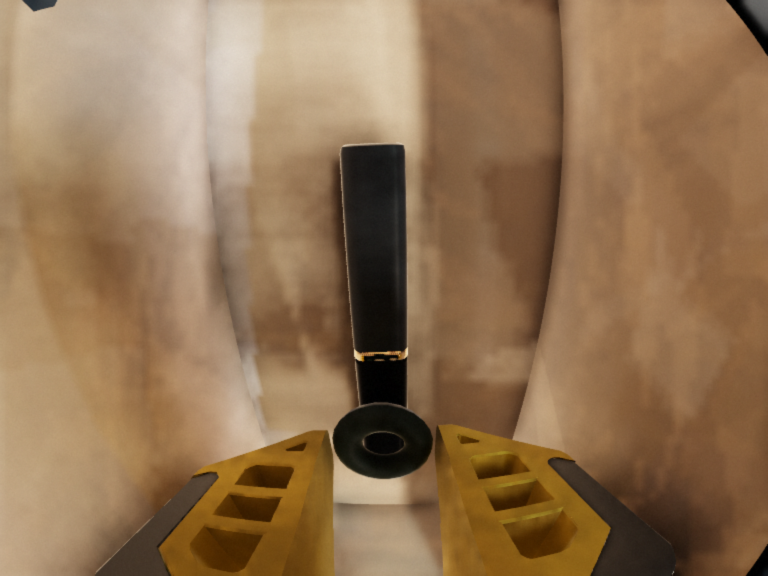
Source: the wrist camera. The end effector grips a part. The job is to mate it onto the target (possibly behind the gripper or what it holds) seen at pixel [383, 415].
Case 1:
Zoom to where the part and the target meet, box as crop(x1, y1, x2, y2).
crop(240, 250, 490, 500)
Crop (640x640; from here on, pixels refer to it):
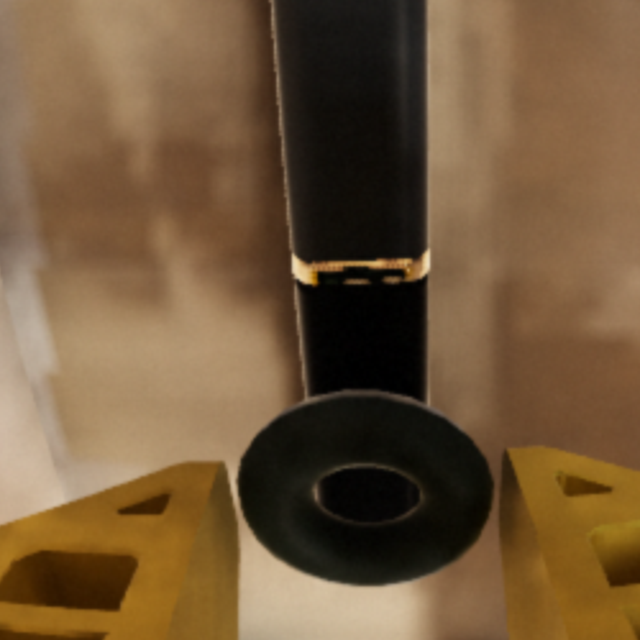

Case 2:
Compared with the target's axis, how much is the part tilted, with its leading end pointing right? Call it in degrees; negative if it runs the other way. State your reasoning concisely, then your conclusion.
Leading end at (365, 474)
10 mm back along its center line: (367, 545)
If it were straight, that would be at (367, 547)
The difference has a component of 0.0 px right
At about 10.3 px/mm, that's 0.0 / 10.3 = 0.0 mm
Its tail end leans asin(0.0 / 10) = 0° that way
Answer: 0

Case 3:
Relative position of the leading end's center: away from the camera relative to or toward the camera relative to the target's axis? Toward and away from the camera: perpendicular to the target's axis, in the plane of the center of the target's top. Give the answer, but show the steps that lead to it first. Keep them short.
Leading end at (365, 474), target at (367, 423)
Gap along the axis ≈ 11.4 mm
Pushed straight on, it lands at (364, 403)
Its miss has a component of 20.0 px toward the camera
Scale that way ≈ 6.11 px/mm
Offset = 20.0 / 6.11 = 3.3 mm
Answer: Toward

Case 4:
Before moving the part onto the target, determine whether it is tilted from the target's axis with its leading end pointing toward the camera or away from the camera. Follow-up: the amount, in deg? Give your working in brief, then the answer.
Leading end at (365, 474)
10 mm back along its center line: (367, 545)
If it were straight, that would be at (367, 547)
The difference has a component of 1.9 px toward the camera
At about 6.1 px/mm, that's 1.9 / 6.1 = 0.3 mm
Its tail end leans asin(0.3 / 10) = 2° that way, so its leading end points away from the camera
Answer: Away, 2°
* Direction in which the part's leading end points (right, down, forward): [-0.02, -0.36, 0.93]
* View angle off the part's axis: 45°
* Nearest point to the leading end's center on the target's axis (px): (369, 494)
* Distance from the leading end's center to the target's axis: 3.3 mm
